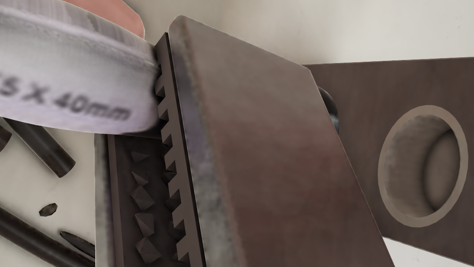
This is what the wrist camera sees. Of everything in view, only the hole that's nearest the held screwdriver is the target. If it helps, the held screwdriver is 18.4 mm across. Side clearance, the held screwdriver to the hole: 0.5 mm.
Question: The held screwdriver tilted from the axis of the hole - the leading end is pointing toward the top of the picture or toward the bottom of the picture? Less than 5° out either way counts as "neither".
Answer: neither

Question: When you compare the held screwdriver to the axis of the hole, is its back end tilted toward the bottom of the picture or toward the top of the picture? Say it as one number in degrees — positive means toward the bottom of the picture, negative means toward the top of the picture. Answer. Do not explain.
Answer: -3

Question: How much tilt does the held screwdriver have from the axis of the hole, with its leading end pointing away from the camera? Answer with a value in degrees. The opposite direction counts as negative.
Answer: 8

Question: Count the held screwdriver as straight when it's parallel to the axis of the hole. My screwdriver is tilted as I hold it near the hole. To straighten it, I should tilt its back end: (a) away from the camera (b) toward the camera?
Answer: a

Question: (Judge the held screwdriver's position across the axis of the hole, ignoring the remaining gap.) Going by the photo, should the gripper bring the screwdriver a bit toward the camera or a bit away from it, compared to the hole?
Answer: A bit toward the camera, 4.1 mm.

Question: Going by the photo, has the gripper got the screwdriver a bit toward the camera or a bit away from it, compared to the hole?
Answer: A bit away from the camera, 4.1 mm.
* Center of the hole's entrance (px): [419, 165]
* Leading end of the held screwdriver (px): [306, 138]
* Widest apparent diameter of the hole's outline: 104 px
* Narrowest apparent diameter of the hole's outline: 75 px
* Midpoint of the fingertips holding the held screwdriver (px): [202, 102]
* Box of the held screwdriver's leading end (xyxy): [272, 87, 345, 190]
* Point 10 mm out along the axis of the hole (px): [378, 157]
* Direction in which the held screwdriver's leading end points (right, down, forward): [0.75, 0.20, 0.62]
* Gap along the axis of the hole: 23.0 mm
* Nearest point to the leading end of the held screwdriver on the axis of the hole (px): [319, 145]
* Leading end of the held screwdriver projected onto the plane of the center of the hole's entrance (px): [404, 158]
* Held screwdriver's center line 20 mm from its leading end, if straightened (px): [201, 117]
